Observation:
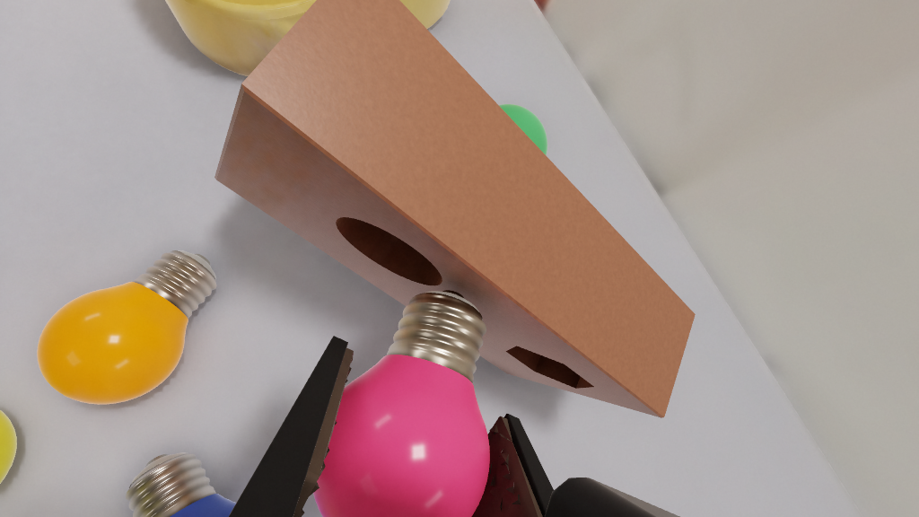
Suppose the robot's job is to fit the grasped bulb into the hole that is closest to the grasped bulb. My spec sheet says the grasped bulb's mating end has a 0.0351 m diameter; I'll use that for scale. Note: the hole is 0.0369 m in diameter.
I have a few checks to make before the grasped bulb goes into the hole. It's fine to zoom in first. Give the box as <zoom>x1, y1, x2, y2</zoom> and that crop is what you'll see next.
<zoom>160, 37, 640, 517</zoom>
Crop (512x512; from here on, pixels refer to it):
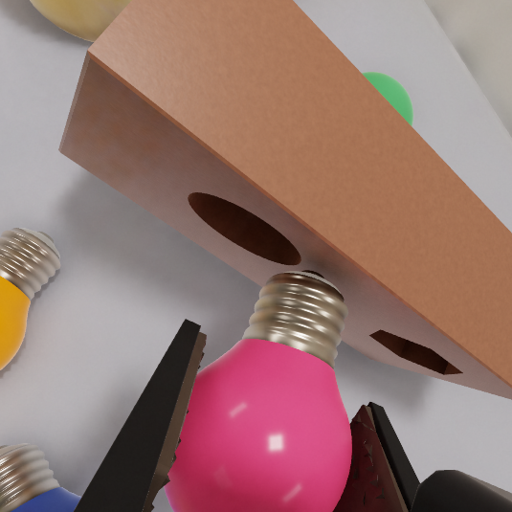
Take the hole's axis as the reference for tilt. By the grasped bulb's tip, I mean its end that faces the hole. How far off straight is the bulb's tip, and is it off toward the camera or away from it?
11°, away from the camera
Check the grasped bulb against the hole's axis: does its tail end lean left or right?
Right
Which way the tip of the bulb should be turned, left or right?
It should be turned to the right.
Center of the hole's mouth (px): (244, 231)
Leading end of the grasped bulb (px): (313, 274)
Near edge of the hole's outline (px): (248, 211)
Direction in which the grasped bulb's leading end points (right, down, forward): [0.27, -0.83, 0.49]
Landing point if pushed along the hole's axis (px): (316, 268)
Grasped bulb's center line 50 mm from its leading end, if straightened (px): (221, 448)
